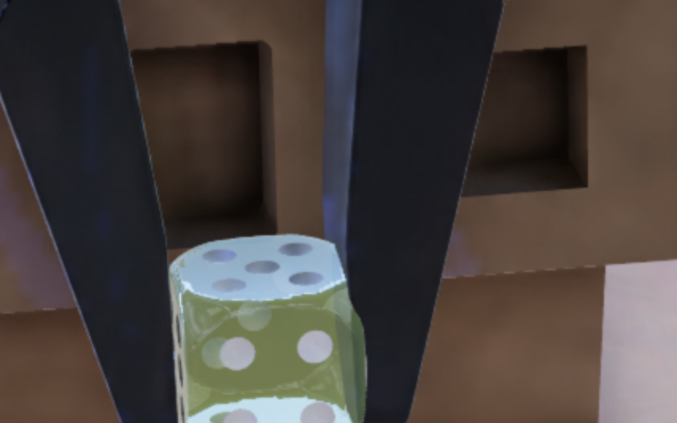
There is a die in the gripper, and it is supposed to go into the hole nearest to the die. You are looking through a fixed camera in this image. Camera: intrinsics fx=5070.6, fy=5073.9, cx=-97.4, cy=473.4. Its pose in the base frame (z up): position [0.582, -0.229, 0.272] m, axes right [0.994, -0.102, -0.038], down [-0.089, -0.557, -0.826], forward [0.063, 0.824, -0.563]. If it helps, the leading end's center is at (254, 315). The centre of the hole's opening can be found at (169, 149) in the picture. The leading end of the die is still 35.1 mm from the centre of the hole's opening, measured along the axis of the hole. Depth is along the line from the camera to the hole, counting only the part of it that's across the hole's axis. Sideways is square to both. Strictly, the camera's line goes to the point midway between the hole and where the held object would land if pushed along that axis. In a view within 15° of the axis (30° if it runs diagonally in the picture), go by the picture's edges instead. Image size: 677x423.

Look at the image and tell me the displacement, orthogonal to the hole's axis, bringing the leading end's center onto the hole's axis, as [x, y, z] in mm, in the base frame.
[-2.1, 0.6, 2.6]
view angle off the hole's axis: 19°
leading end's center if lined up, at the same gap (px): (226, 285)
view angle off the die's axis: 24°
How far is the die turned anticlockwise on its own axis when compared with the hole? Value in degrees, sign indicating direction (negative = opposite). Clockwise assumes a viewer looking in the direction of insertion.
1
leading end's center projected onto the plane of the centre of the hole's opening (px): (195, 177)
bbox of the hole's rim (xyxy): [59, 39, 277, 257]
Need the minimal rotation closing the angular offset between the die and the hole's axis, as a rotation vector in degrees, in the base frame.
[-3, 0, 1]
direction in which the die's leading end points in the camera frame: [-0.06, -0.42, 0.91]
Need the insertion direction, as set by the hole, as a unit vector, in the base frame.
[0.01, 0.98, -0.22]
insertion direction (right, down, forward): [-0.08, -0.36, 0.93]
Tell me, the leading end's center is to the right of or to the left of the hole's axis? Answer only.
right
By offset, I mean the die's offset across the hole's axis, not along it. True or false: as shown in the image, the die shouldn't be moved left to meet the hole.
False
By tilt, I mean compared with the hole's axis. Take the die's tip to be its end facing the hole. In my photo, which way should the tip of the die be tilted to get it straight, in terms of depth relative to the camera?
Away from the camera
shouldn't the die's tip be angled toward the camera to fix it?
no
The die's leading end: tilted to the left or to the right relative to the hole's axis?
right
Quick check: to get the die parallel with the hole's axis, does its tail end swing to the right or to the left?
right
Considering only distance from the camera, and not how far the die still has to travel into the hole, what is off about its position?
It is too far from the camera
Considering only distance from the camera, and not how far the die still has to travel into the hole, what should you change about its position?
Move it closer to the camera
